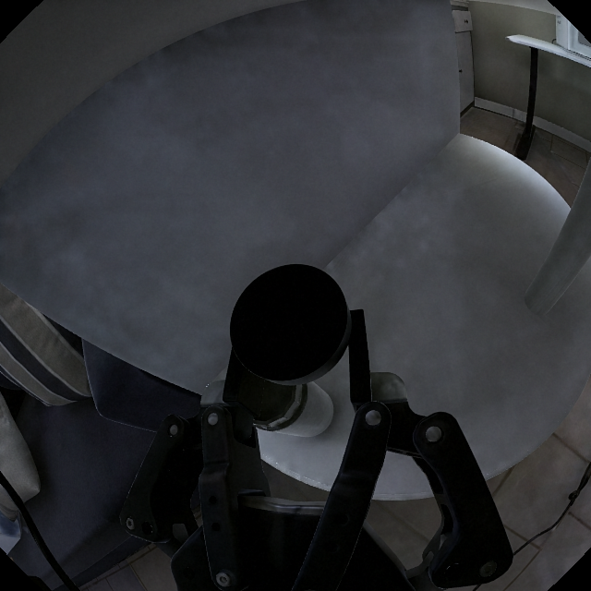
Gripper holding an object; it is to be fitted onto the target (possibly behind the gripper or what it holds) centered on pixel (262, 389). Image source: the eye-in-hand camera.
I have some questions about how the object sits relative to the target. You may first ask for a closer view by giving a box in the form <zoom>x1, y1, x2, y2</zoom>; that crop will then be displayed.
<zoom>200, 230, 530, 560</zoom>
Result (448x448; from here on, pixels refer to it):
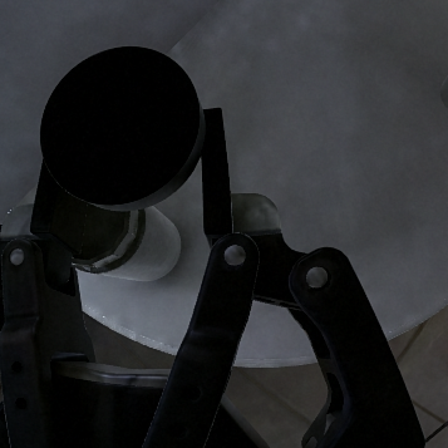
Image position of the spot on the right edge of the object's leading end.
(205, 121)
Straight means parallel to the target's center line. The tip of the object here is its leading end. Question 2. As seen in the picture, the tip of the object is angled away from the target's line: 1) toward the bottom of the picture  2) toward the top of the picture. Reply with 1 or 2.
2
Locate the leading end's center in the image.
(127, 133)
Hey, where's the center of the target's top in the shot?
(83, 216)
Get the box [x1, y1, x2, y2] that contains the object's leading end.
[58, 65, 205, 211]
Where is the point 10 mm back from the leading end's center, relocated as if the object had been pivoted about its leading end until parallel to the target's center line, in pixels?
(115, 117)
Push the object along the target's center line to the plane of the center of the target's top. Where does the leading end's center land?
(160, 175)
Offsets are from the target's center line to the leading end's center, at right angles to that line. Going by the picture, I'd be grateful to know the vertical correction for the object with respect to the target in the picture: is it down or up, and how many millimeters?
Down, 14.1 mm
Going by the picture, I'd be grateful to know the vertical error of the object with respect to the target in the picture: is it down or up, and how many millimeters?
Up, 14.1 mm
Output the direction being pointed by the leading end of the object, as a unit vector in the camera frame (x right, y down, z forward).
[0.31, 0.45, 0.84]
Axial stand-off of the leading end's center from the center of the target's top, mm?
38.7 mm
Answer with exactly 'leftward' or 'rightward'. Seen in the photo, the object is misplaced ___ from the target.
rightward
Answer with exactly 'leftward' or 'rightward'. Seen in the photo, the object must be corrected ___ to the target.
leftward
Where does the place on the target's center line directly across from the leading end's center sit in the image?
(30, 187)
